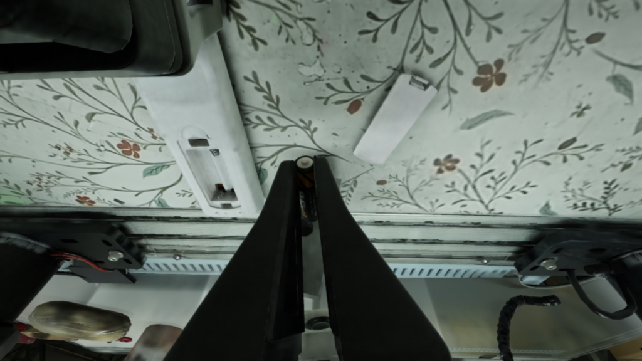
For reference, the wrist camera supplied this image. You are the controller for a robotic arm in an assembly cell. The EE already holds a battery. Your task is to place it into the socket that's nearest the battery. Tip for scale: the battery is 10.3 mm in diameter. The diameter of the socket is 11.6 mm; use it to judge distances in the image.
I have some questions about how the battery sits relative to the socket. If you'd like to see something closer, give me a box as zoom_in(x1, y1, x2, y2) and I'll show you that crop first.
zoom_in(270, 150, 370, 250)
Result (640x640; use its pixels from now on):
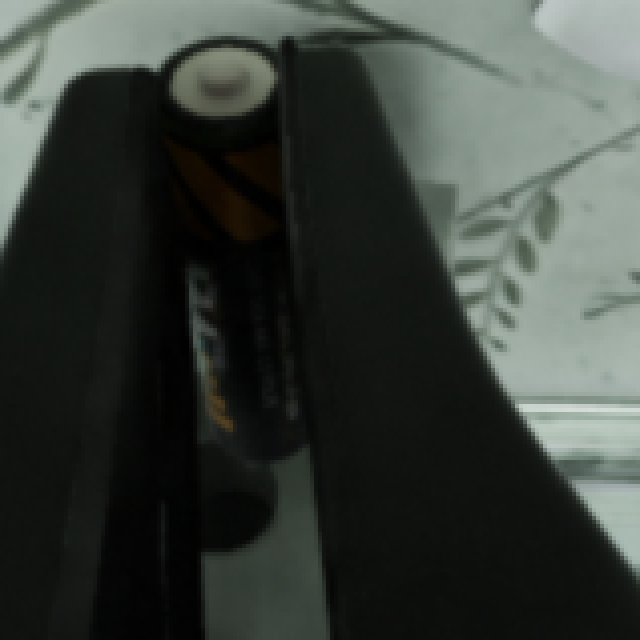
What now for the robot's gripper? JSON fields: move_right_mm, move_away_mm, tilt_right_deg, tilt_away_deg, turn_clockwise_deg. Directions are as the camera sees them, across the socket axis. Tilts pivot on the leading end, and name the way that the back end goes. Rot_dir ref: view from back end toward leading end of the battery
{"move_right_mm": -5.8, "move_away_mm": -2.4, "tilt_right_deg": -2, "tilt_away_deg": -8, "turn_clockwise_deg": 0}
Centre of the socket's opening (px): (218, 495)
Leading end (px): (265, 420)
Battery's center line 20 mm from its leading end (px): (248, 285)
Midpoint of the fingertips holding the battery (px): (225, 140)
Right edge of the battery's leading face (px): (320, 408)
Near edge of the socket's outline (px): (229, 551)
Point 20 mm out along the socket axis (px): (195, 406)
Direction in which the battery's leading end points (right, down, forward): [0.04, 0.67, 0.74]
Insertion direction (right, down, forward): [0.04, 0.55, 0.83]
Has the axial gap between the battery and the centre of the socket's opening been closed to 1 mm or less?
No
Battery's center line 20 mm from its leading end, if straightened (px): (248, 316)
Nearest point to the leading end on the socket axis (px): (208, 457)
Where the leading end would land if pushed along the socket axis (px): (272, 459)
